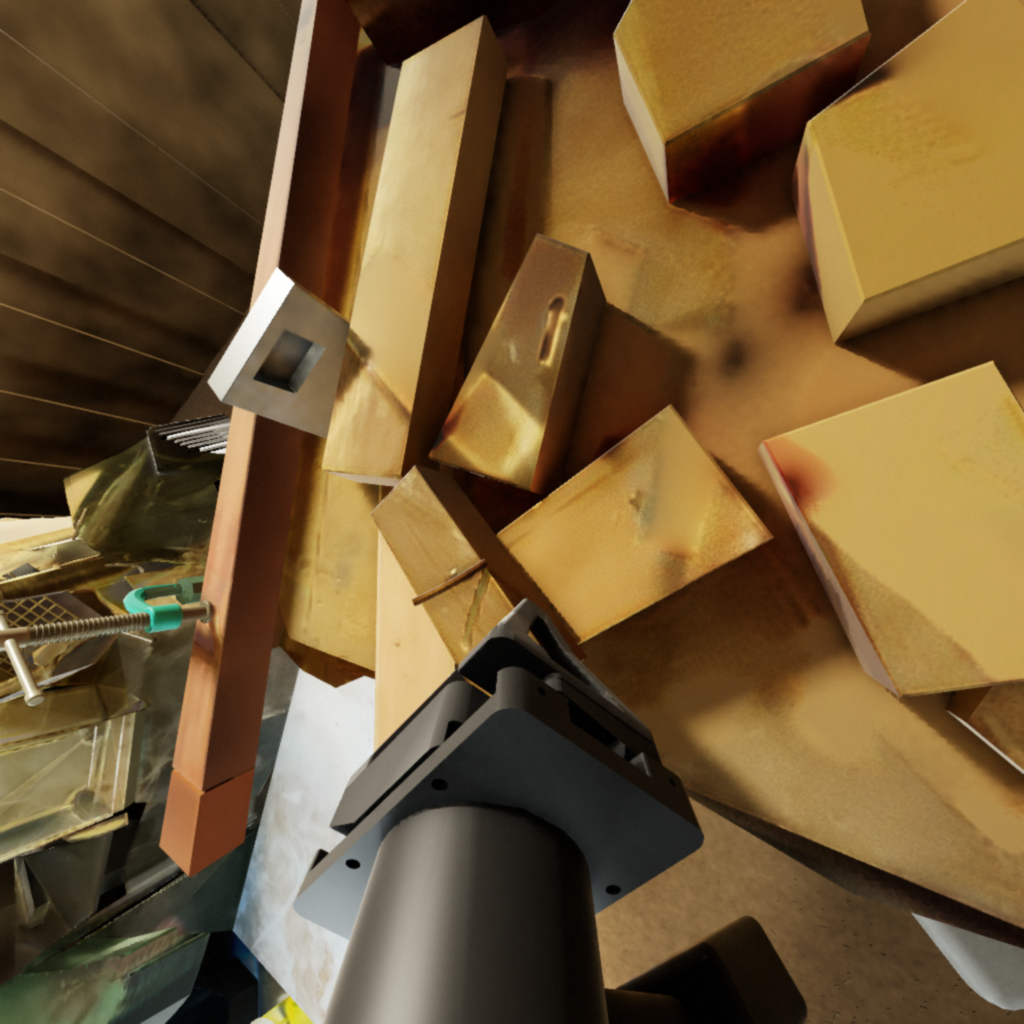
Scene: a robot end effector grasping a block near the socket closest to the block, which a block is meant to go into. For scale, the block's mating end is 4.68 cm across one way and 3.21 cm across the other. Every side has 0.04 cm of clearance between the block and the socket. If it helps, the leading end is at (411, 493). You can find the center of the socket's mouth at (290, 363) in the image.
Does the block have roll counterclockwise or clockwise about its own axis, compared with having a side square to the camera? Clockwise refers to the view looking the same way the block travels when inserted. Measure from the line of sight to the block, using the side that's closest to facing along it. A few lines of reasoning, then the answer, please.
Across its leading end, its midline runs from (388, 516) to (434, 468)
Square to the camera, that would run from (378, 511) to (441, 475)
So it's rolled about 27° counterclockwise
Answer: Counterclockwise
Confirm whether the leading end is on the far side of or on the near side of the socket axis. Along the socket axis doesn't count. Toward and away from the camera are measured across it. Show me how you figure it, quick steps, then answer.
Leading end at (411, 493), socket at (290, 363)
Gap along the axis ≈ 152.2 mm
Pushed straight in, it lands at (301, 371)
Its miss has a component of 13.1 px to the far side
Scale that way ≈ 1.27 px/mm
Offset = 13.1 / 1.27 = 10.3 mm
Answer: Far side
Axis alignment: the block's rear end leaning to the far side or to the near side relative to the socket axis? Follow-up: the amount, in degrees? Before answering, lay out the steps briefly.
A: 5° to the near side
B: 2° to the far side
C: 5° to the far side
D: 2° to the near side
If it were straight, the block would be seen about 56° from end-on
It's seen about 54° from end-on
Its rear end leans 56 - 54 = 2° to the near side, so its leading end points to the far side
Answer: D
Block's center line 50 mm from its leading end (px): (448, 553)
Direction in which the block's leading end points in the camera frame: [-0.55, -0.72, 0.42]
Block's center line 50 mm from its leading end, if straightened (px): (459, 546)
